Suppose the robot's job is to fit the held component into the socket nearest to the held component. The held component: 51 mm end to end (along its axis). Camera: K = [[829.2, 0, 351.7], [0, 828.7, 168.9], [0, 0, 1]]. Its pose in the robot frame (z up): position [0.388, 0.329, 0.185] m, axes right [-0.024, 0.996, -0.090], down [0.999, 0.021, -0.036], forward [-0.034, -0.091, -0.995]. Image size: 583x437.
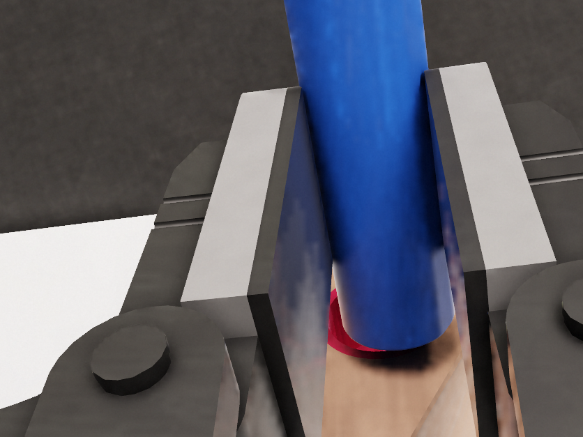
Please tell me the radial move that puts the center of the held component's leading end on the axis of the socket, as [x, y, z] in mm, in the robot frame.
[-3.1, -3.0, -5.1]
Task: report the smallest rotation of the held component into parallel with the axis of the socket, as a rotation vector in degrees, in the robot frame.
[-1, 6, 0]
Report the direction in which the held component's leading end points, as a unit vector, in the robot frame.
[0.87, 0.12, -0.47]
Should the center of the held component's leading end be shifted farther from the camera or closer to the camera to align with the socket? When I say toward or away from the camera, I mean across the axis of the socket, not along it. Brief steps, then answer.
Leading end at (398, 319), socket at (381, 312)
Gap along the axis ≈ 4.0 mm
Pushed straight in, it lands at (402, 342)
Its miss has a component of 32.9 px closer to the camera
Scale that way ≈ 5.19 px/mm
Offset = 32.9 / 5.19 = 6.3 mm
=> farther
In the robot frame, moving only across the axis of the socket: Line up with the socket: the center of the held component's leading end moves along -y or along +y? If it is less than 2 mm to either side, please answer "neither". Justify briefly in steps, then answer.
Move right ≈ -2.1 mm, along [-0.18, 0.98, -0.07]
Move farther from the camera ≈ 6.3 mm, along [-0.54, -0.15, -0.82]
y: -2.1 × 0.98 + 6.3 × -0.15 = -3.0 mm
=> -y
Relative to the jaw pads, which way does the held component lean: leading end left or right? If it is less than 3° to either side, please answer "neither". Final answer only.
neither
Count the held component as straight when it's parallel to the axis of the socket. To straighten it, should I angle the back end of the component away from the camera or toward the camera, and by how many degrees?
Toward the camera, 6 degrees
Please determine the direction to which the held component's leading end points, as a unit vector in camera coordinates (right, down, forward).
[0.14, 0.89, 0.43]
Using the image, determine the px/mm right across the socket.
7.4
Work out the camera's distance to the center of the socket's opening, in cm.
11.4 cm
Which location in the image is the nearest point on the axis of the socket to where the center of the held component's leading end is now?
(378, 290)
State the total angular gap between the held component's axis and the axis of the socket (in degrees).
6°
